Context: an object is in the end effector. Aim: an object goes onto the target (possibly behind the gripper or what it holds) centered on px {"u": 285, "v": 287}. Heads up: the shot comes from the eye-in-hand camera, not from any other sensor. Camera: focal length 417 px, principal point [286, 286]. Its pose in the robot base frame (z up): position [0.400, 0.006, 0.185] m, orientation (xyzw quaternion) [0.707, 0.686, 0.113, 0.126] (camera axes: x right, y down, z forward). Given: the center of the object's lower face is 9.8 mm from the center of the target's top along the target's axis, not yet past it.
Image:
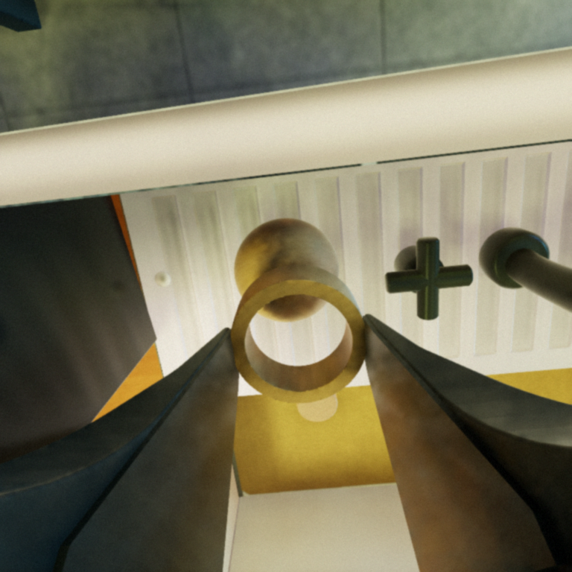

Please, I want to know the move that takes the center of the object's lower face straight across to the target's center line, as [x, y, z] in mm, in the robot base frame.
[-9.3, -3.8, 0.0]
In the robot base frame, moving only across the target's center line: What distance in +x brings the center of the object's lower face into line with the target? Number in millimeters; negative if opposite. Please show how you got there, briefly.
Move right ≈ -4.1 mm, along [0.03, 1.00, 0.00]
Move away from the camera ≈ -9.2 mm, along [1.00, -0.03, 0.00]
x: -4.1 × 0.03 + -9.2 × 1.0 = -9.3 mm
Answer: -9.3
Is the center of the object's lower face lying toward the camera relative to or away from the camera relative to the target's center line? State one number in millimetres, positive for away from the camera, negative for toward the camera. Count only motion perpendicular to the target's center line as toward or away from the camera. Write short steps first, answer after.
Leading end at [297, 323], target at [285, 287]
Gap along the axis ≈ 9.8 mm
Pushed straight on, it lands at [297, 312]
Its miss has a component of 24.3 px away from the camera
Scale that way ≈ 2.66 px/mm
Offset = 24.3 / 2.66 = 9.1 mm
Answer: +9.1
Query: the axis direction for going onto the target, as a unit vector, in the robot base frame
[0.00, 0.00, -1.00]
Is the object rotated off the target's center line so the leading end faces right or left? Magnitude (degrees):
0°
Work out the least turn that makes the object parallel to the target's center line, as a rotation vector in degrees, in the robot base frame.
[0, 0, 0]
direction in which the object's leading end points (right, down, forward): [0.01, -0.33, 0.94]
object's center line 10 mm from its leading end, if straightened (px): [298, 337]
